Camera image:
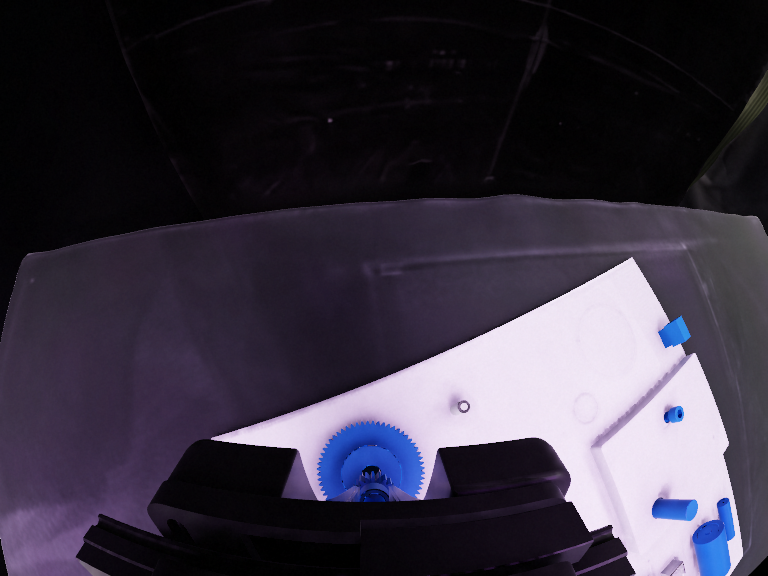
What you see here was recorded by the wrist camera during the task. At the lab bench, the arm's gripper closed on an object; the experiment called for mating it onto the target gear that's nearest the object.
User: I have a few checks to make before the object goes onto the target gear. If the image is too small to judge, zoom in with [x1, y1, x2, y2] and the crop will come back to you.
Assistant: [290, 390, 450, 550]
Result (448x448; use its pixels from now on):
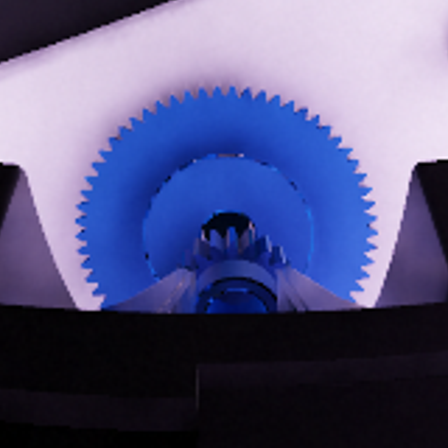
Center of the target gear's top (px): (228, 236)
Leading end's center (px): (234, 280)
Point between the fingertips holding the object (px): (231, 287)
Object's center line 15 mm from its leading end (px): (236, 307)
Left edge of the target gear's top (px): (141, 234)
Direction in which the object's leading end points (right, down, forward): [-0.05, 0.27, 0.96]
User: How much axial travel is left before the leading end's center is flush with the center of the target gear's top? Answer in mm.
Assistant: Can't tell exactly when looking along the axis: probably 0 to 12 mm. A side view would help.
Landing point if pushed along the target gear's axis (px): (233, 275)
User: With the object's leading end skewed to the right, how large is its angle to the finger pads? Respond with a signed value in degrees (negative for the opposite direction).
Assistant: -1
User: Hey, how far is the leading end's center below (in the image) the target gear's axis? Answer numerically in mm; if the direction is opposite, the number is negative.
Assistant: 8.0
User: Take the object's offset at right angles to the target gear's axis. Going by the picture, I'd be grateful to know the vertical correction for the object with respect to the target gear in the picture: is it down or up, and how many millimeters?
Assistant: Up, 8.0 mm
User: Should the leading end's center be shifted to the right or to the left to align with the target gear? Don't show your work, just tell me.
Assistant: Left
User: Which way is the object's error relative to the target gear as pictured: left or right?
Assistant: Right
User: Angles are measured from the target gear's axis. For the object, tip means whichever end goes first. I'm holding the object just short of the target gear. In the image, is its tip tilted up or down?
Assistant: Up
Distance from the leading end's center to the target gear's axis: 8.0 mm
